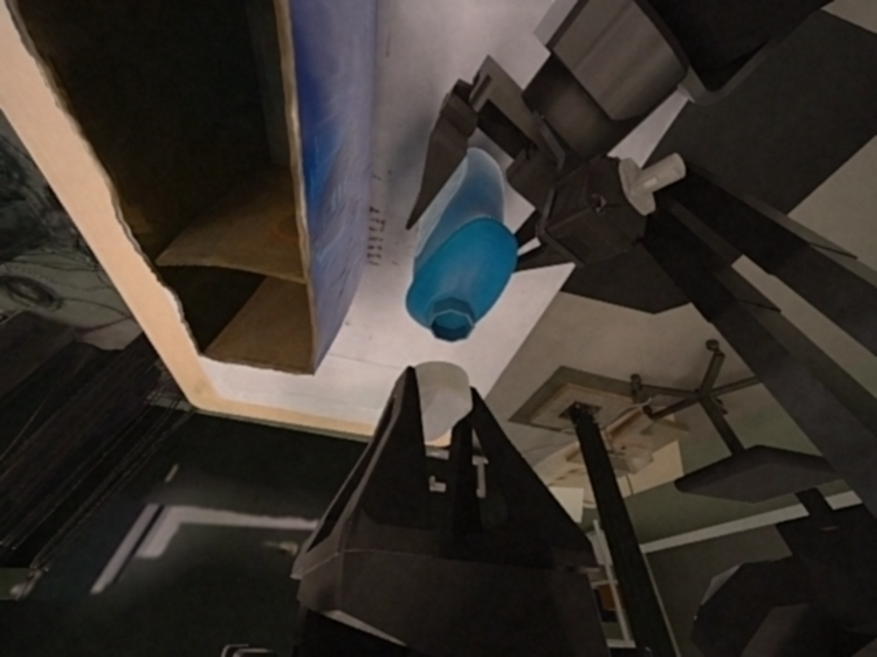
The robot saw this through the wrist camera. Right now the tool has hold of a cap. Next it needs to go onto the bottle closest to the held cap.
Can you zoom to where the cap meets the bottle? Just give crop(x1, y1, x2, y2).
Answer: crop(360, 290, 540, 470)
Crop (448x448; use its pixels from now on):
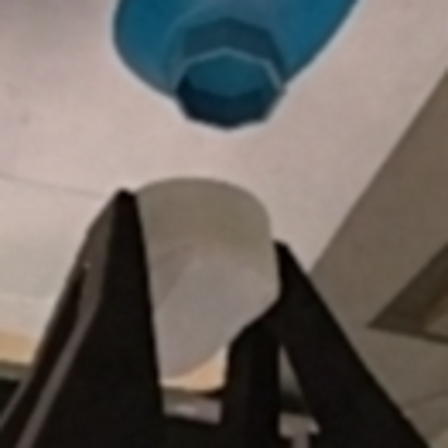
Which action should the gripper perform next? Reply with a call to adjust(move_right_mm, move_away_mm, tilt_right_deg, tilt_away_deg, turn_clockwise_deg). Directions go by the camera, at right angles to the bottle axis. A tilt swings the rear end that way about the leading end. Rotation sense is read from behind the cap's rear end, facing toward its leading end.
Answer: adjust(6.1, -3.1, -3, 1, 0)
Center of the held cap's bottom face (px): [190, 228]
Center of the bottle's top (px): [226, 92]
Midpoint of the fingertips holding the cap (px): [190, 232]
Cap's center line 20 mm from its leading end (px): [190, 321]
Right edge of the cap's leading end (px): [271, 228]
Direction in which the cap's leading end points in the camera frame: [0.00, -0.69, 0.72]
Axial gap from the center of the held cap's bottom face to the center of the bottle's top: 35.1 mm
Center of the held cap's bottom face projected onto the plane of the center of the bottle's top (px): [199, 100]
